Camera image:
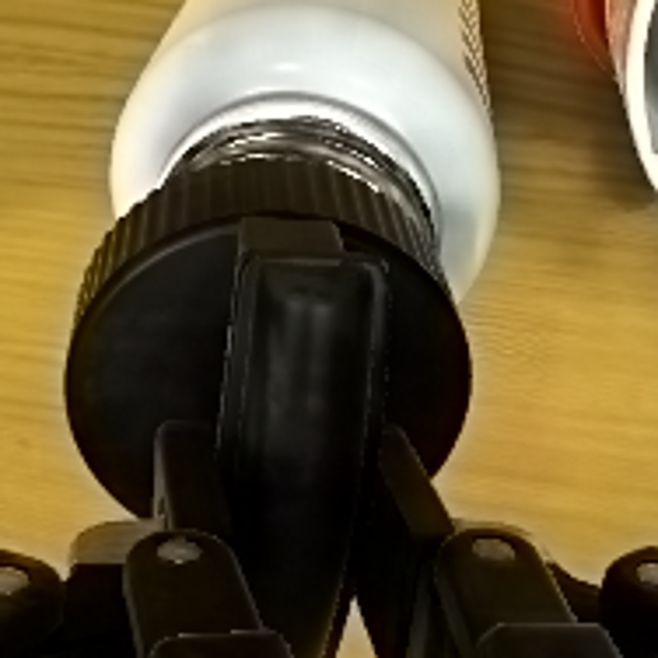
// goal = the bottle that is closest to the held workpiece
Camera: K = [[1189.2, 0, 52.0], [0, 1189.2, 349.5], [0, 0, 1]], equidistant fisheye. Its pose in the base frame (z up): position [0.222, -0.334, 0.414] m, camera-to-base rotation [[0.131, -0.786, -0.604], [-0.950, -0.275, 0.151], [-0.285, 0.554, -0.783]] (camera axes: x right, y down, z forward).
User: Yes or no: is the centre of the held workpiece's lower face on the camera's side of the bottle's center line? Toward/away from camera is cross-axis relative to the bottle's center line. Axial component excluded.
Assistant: yes

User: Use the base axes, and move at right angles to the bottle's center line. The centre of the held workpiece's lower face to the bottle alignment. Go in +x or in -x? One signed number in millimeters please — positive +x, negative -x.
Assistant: -7

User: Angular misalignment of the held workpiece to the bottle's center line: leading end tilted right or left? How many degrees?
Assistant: left, 10°

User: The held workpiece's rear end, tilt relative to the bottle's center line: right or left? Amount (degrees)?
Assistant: right, 10°

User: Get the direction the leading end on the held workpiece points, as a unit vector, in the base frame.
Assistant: [-0.07, 0.18, -0.98]

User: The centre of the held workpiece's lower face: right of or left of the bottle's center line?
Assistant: left

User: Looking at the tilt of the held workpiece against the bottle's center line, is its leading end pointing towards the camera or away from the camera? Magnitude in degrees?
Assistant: away, 4°

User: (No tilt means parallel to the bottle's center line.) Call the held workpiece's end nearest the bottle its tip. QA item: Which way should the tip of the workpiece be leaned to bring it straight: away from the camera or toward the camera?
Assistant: The tip should be leaned 4° toward the camera.

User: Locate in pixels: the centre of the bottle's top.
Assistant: (283, 282)

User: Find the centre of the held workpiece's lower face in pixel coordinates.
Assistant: (263, 330)

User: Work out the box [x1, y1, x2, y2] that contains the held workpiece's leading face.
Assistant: [75, 156, 449, 478]

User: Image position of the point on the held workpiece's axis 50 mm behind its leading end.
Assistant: (278, 510)

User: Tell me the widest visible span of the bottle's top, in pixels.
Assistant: 289 px

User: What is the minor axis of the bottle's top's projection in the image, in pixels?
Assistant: 244 px

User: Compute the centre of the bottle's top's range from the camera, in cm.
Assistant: 24.2 cm

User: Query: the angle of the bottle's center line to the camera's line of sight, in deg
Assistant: 31°

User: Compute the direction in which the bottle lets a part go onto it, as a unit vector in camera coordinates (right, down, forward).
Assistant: [0.28, -0.55, 0.78]

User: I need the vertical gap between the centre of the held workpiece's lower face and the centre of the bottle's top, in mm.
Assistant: 29 mm

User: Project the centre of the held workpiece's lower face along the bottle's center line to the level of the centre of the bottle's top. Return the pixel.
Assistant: (283, 252)

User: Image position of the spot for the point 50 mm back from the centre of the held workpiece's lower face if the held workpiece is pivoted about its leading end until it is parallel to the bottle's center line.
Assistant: (213, 515)
